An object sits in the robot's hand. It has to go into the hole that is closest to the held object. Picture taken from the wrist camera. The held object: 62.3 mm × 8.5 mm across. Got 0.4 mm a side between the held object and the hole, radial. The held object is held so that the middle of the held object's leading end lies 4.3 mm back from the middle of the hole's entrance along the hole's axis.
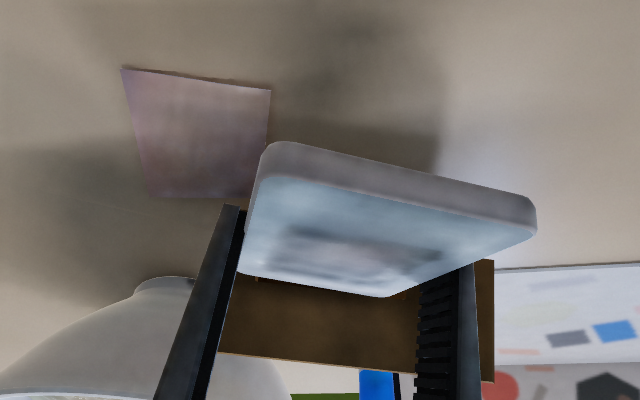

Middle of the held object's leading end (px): [312, 276]
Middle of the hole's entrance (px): [332, 279]
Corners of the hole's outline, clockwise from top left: [257, 258], [407, 277], [405, 299], [254, 281]
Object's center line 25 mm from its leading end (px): [328, 262]
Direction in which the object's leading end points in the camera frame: [-0.24, 0.36, 0.90]
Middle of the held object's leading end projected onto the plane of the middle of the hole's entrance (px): [311, 277]
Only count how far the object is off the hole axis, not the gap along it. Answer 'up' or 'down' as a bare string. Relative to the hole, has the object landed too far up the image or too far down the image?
up
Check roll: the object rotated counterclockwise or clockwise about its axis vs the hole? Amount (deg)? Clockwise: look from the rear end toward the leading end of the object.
2° clockwise
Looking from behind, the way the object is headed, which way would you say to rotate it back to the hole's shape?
Counterclockwise.
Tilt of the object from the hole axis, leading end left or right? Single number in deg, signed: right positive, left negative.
-7
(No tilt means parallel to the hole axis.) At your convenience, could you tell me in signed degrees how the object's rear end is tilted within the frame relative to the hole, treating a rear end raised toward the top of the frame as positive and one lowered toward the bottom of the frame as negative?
+7°
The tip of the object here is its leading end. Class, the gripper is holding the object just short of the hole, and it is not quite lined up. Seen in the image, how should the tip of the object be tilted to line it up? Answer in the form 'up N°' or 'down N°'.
up 7°
